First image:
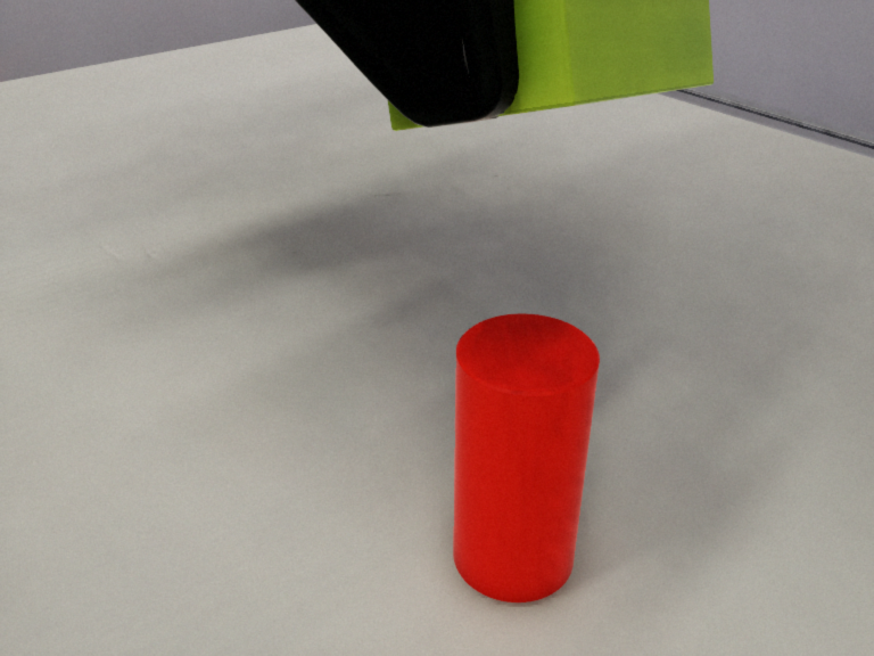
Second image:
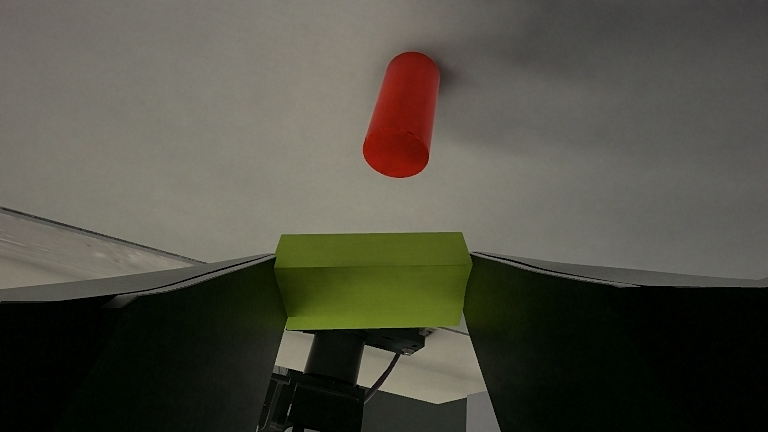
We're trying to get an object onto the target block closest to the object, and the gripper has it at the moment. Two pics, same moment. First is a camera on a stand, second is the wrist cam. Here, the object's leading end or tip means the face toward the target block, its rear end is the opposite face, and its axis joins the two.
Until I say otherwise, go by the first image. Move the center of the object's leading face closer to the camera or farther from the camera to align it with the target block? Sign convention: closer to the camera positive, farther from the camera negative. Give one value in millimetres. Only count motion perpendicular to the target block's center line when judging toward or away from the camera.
-1.6
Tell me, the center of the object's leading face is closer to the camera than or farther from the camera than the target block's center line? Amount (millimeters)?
1.6 mm closer
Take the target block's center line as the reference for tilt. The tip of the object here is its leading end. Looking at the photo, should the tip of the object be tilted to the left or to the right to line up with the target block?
To the left.
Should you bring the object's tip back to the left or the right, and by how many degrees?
The left, 11°
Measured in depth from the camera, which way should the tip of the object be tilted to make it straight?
Away from the camera
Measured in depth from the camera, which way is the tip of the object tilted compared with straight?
Toward the camera
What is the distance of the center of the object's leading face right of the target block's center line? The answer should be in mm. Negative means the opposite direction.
+3.5
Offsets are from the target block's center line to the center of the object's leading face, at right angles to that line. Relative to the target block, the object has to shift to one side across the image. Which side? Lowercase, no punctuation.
left
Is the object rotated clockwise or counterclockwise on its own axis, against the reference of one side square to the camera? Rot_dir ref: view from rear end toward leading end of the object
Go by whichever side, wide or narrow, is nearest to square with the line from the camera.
clockwise
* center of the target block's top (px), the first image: [527, 350]
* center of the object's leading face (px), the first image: [569, 105]
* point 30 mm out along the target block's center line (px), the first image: [538, 187]
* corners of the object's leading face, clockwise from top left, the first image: [390, 131], [566, 105], [714, 84], [573, 105]
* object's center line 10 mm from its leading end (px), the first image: [562, 31]
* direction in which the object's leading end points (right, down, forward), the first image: [0.14, 0.96, 0.24]
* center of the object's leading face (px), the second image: [372, 265]
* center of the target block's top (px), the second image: [395, 155]
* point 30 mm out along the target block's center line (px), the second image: [380, 222]
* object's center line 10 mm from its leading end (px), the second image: [372, 291]
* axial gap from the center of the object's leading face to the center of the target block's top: 43.3 mm
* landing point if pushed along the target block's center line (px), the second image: [395, 163]
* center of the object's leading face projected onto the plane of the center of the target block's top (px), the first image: [547, 357]
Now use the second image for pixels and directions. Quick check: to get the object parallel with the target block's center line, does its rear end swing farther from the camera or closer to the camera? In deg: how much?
19° farther
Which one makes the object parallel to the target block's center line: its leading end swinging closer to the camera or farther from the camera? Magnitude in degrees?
19° closer
